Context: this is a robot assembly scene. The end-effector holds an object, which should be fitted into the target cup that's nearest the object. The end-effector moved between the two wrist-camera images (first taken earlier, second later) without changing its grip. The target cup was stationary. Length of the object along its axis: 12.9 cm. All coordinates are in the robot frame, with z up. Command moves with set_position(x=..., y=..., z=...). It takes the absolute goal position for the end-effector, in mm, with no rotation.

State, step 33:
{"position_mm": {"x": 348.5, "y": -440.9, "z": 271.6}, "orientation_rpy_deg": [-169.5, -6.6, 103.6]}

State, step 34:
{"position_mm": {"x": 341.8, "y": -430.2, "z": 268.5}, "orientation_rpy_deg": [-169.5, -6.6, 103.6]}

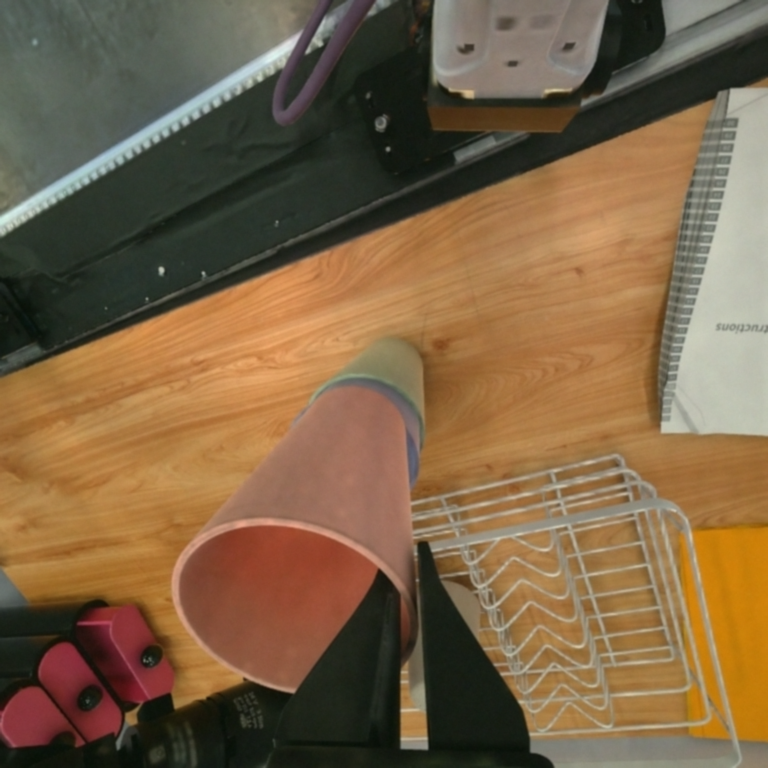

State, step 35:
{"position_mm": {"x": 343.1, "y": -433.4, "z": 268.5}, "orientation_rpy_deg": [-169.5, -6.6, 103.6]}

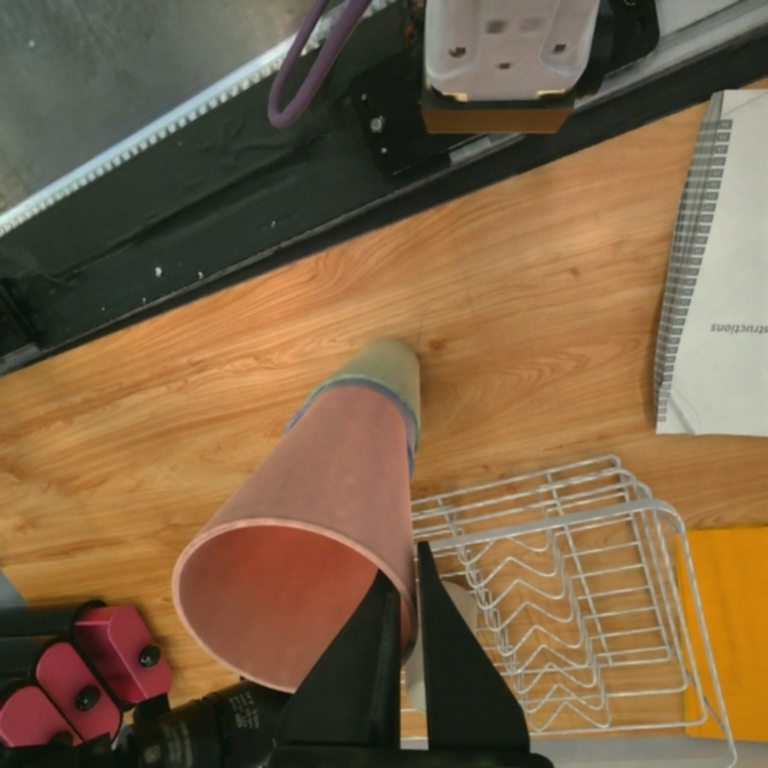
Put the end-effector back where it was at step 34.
set_position(x=341.8, y=-430.2, z=268.5)
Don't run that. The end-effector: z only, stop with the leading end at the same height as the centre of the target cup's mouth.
set_position(x=343.1, y=-433.4, z=265.6)
